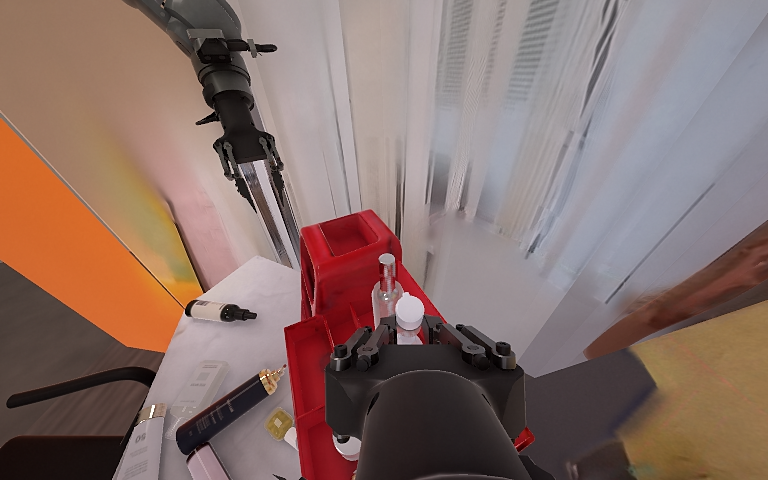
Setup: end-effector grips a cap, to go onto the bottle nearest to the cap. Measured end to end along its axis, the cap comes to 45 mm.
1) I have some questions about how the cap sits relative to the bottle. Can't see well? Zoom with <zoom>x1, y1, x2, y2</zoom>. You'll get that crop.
<zoom>360, 270, 460, 370</zoom>
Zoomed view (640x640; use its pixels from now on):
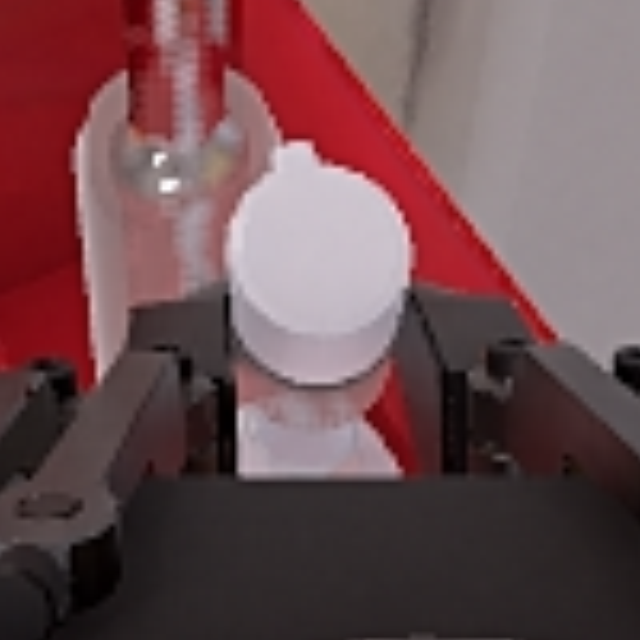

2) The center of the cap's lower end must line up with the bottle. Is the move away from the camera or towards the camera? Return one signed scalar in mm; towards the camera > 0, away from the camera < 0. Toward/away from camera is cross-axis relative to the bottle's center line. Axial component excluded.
-2

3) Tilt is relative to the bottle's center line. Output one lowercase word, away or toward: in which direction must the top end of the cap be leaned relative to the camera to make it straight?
away
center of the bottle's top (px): (302, 418)
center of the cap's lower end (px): (309, 348)
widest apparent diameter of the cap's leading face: 169 px
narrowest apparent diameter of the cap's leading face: 159 px
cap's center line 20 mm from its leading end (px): (313, 306)
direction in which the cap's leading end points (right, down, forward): [0.06, 0.59, 0.80]
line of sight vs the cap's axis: 16°
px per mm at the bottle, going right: 6.1
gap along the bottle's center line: 25 mm
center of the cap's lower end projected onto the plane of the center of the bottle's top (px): (303, 432)
